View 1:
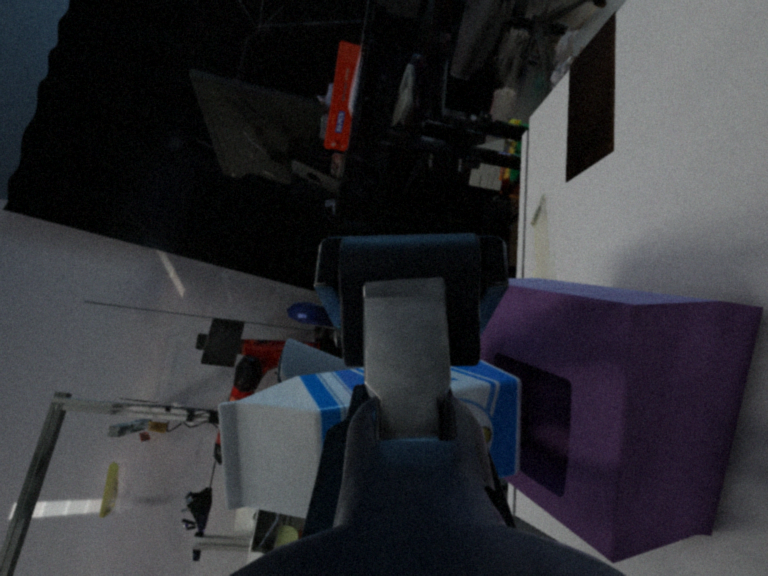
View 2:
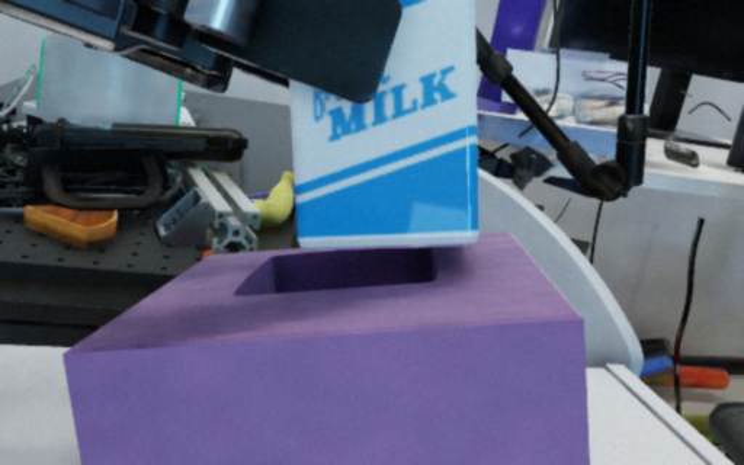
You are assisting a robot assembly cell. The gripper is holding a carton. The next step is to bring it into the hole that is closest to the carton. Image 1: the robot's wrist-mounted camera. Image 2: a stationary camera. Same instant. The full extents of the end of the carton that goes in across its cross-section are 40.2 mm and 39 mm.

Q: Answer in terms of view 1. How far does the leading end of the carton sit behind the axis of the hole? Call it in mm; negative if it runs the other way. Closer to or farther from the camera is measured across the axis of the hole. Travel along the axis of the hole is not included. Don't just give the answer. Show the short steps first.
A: View 1: leading end at (494, 408), hole at (525, 419)
View 2: leading end at (391, 238), hole at (343, 266)
Let g be the gap along the axis, d the offset away from view 1's camera, and s the offset downward in view 1
s ≈ -5.8 mm
In view 1 it looks 11.4 mm out along the axis: 0.79 g + 0.61 d + 0.01 s = 11.4
In view 2 it looks 12.2 mm across the axis (right is positive): 0.95 d - 0.31 s = 12.2
Solving: g = 6.0 mm, d = 10.9 mm
=> 10.9
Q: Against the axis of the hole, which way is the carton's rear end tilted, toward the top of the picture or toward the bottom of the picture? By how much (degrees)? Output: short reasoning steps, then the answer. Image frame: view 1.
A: Leading end at (494, 408)
50 mm back along its center line: (380, 429)
If it were straight, that would be at (382, 424)
The difference has a component of 4.1 px toward the bottom of the picture
At about 2.79 px/mm, that's 4.1 / 2.79 = 1.5 mm
Its rear end leans asin(1.5 / 50) = 2° that way, so its leading end points toward the top of the picture
=> down, 2°
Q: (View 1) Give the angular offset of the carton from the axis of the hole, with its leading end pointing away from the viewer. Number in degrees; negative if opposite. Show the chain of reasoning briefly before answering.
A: Leading end at (494, 408)
50 mm back along its center line: (380, 429)
If it were straight, that would be at (382, 424)
The difference has a component of 3.3 px away from the viewer
At about 0.97 px/mm, that's 3.3 / 0.97 = 3.4 mm
Its rear end leans asin(3.4 / 50) = 4° that way, so its leading end points toward the viewer
=> -4
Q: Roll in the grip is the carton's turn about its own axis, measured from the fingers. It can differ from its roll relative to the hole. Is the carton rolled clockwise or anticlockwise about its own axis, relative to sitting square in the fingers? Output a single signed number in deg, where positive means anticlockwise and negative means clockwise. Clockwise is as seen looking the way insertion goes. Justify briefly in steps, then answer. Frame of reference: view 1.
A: Across its leading end, its midline runs from (493, 451) to (494, 364)
Square in the fingers, that would run from (496, 453) to (492, 363)
So it's rolled about 5° clockwise
=> -5
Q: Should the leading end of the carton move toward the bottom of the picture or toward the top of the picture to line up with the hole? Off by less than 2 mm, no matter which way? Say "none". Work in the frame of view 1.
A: down
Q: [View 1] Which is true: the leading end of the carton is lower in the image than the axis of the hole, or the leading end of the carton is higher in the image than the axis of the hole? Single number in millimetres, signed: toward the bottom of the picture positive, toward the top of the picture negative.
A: -5.8
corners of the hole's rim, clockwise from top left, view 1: (493, 351), (573, 381), (565, 502), (488, 448)
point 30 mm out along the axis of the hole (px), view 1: (460, 429)
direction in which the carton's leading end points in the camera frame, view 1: [0.94, -0.07, 0.34]
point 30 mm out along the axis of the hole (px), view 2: (330, 142)
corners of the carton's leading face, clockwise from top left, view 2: (297, 251), (323, 231), (467, 227), (478, 246)
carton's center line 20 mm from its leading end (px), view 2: (388, 154)
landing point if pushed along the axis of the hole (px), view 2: (393, 263)
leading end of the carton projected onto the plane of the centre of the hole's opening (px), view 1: (506, 407)
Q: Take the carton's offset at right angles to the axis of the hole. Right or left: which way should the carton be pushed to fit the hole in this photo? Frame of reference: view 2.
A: It should be pushed to the left.
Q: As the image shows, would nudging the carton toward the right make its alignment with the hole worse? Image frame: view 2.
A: Yes
